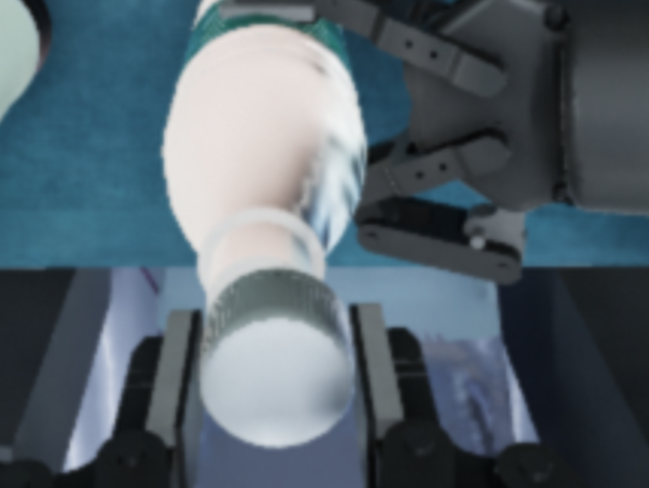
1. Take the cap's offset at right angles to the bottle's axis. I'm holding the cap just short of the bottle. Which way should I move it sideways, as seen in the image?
Left.
